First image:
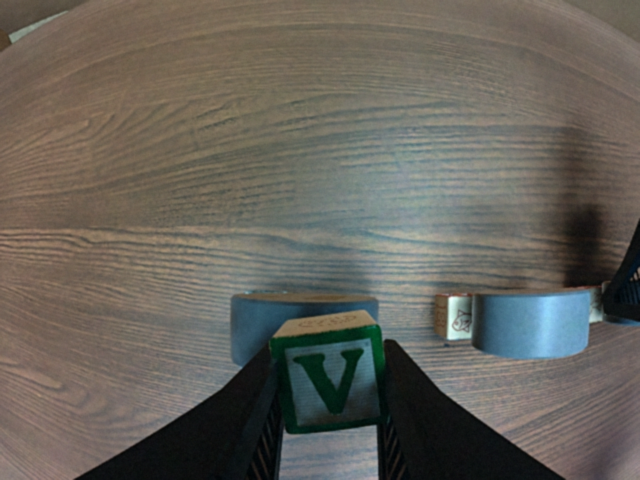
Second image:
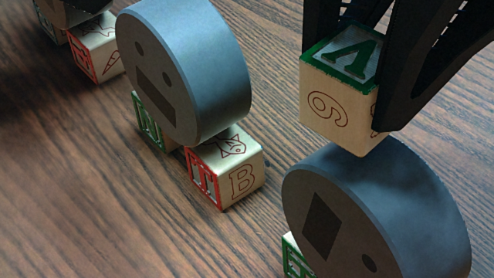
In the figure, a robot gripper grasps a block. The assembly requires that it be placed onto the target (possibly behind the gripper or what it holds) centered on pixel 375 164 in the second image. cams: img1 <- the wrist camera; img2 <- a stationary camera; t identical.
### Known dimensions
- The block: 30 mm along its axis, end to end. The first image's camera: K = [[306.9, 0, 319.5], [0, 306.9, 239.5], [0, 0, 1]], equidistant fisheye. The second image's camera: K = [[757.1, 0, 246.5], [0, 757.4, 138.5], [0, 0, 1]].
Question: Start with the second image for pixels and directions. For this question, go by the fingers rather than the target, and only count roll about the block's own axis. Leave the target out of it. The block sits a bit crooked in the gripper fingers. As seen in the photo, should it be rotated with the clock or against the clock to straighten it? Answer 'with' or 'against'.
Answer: with

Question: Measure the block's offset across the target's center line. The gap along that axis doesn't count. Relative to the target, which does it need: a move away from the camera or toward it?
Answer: toward

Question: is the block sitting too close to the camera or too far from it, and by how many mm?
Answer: too far from the camera, 10.2 mm

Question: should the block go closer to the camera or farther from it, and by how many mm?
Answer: closer to the camera, 10.2 mm

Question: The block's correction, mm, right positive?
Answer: 8.9 mm

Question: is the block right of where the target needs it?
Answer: no

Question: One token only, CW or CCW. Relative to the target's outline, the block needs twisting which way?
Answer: CW
